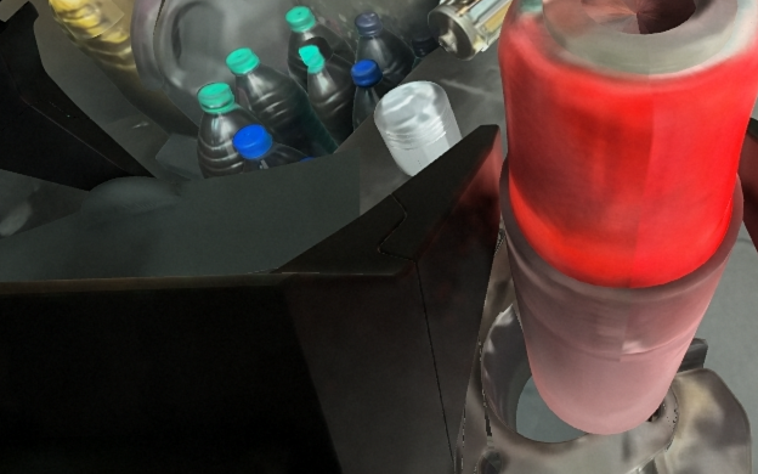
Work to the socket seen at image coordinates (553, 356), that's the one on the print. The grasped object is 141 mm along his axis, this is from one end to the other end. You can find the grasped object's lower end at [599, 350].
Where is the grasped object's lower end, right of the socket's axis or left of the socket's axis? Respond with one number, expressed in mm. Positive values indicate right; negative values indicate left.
15.5
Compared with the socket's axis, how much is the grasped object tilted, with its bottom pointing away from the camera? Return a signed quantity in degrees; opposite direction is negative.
2
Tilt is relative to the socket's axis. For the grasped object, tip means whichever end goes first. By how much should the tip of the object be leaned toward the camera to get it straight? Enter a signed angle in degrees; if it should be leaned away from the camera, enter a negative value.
2°
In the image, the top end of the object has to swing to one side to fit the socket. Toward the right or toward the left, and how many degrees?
Toward the left, 5°
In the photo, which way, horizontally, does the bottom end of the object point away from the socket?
Left
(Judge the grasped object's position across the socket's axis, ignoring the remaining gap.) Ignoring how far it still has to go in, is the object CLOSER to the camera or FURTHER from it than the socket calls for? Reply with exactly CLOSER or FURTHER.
CLOSER
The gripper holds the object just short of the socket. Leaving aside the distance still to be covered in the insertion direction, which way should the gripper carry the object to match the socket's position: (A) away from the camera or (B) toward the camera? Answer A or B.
A
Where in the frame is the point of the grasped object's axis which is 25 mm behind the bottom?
[603, 321]
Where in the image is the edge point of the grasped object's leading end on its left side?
[530, 366]
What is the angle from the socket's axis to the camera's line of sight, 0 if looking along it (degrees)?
19
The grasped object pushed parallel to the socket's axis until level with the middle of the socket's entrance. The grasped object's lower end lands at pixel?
[600, 355]
